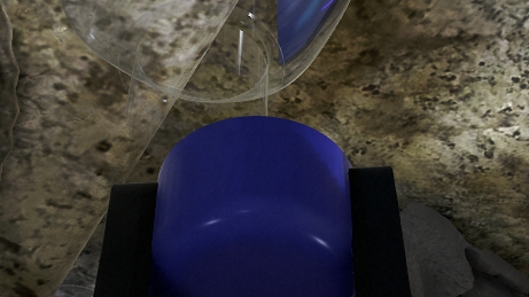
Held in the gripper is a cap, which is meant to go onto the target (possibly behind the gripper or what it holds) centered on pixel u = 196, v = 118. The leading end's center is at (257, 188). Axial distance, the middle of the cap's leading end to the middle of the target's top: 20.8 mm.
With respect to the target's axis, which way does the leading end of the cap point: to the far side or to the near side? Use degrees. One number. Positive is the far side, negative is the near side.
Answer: +1
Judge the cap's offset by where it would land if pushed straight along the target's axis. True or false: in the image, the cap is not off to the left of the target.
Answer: True
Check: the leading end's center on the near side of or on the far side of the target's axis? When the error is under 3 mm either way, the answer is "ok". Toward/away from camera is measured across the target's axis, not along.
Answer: near side
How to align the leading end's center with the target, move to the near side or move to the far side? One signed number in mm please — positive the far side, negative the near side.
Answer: +4.7
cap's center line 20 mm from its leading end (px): (255, 290)
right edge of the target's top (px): (268, 122)
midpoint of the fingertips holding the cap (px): (258, 212)
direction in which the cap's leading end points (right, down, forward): [-0.03, -0.63, 0.77]
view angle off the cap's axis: 46 deg
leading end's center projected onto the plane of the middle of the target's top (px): (258, 102)
